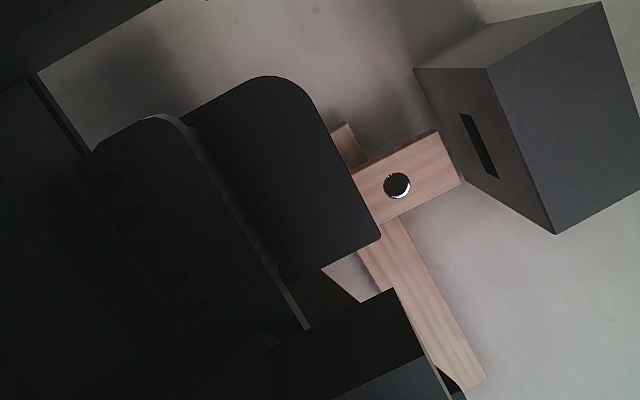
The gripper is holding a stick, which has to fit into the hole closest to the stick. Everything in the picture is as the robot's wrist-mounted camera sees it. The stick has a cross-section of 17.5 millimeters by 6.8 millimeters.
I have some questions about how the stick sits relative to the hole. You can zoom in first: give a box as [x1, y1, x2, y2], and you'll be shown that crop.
[330, 50, 540, 260]
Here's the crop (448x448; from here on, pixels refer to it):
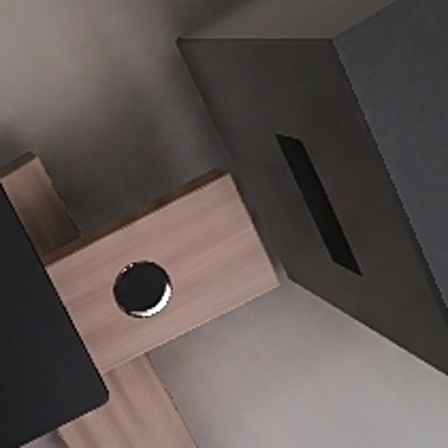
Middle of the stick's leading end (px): (249, 225)
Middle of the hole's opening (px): (318, 204)
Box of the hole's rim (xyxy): [273, 133, 364, 277]
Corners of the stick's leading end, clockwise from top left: (217, 166), (230, 170), (282, 285), (267, 275)
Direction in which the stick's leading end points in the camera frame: [0.89, -0.45, -0.10]
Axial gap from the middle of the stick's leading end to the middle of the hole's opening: 5.6 mm
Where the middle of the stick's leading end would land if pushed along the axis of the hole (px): (286, 204)
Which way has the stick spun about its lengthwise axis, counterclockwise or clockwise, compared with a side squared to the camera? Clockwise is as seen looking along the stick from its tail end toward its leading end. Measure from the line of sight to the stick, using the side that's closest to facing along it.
Clockwise
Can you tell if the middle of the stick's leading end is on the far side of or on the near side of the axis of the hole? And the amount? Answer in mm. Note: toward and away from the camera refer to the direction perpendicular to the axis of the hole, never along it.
12.8 mm to the far side
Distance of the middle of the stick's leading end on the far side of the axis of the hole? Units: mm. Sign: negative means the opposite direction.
12.8
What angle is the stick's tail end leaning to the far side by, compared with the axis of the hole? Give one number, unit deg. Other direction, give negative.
2
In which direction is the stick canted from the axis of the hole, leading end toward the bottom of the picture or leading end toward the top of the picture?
Down
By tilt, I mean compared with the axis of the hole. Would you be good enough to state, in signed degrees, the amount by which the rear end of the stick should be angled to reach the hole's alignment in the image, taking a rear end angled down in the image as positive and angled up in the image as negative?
+3°
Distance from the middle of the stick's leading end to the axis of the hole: 13.0 mm
